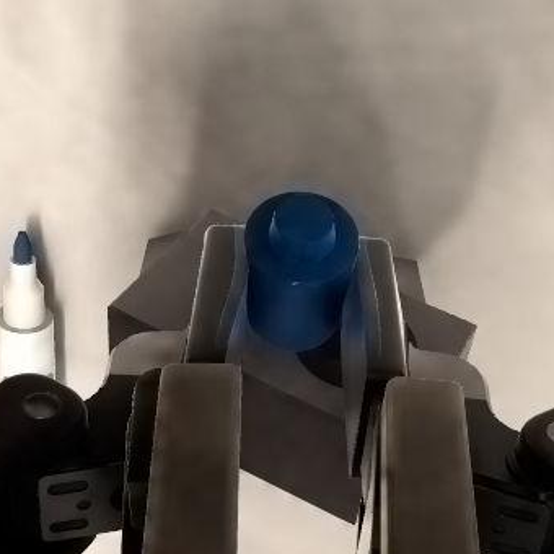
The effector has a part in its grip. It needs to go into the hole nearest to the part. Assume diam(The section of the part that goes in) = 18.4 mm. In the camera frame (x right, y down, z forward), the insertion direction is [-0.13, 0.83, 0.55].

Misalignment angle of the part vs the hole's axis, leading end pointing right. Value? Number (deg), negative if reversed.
0
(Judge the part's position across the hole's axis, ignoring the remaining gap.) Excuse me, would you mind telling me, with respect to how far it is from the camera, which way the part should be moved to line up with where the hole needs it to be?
Farther from the camera
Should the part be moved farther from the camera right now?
Yes
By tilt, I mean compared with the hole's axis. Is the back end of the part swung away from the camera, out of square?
No
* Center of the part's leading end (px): (293, 312)
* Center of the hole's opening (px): (355, 343)
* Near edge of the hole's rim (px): (349, 389)
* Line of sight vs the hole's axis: 44 degrees
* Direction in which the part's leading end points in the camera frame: [-0.10, 0.68, 0.73]
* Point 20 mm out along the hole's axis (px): (371, 265)
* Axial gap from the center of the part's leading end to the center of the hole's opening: 7.9 mm
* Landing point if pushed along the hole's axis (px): (288, 342)
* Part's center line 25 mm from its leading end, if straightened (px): (308, 206)
